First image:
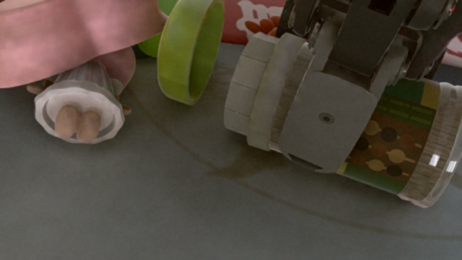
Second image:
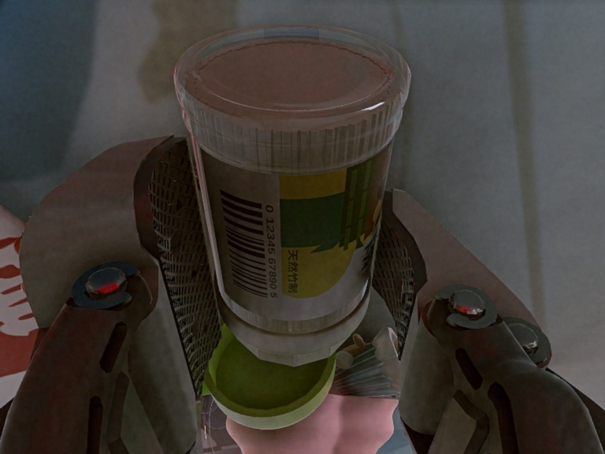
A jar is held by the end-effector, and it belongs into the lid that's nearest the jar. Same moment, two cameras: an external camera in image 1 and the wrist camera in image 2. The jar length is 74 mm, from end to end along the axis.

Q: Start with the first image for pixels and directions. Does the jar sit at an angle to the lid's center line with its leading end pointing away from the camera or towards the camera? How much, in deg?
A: Away, 4.6°
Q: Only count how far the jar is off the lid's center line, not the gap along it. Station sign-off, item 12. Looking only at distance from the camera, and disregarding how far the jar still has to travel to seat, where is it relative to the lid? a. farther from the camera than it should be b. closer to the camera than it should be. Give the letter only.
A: b
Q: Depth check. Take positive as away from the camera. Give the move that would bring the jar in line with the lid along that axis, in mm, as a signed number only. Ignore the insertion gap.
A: +6.8
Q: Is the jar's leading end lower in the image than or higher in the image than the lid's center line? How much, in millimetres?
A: Lower, 6.8 mm
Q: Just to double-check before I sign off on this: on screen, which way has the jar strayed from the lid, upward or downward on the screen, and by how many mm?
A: Downward, 6.8 mm
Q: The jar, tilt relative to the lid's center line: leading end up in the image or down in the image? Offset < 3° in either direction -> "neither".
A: neither
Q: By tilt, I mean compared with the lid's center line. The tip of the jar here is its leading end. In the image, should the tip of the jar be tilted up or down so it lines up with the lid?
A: down
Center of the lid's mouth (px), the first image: (206, 51)
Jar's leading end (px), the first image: (243, 81)
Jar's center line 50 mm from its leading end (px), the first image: (376, 125)
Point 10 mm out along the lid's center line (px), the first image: (231, 58)
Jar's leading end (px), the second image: (292, 309)
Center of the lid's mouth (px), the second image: (268, 350)
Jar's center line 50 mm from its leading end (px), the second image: (292, 170)
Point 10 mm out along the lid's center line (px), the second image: (264, 332)
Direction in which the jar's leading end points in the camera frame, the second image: [-0.01, 0.73, 0.68]
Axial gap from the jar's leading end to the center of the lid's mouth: 17.8 mm
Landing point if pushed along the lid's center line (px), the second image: (297, 342)
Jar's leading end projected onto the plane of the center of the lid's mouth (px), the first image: (197, 68)
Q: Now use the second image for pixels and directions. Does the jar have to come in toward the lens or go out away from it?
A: in
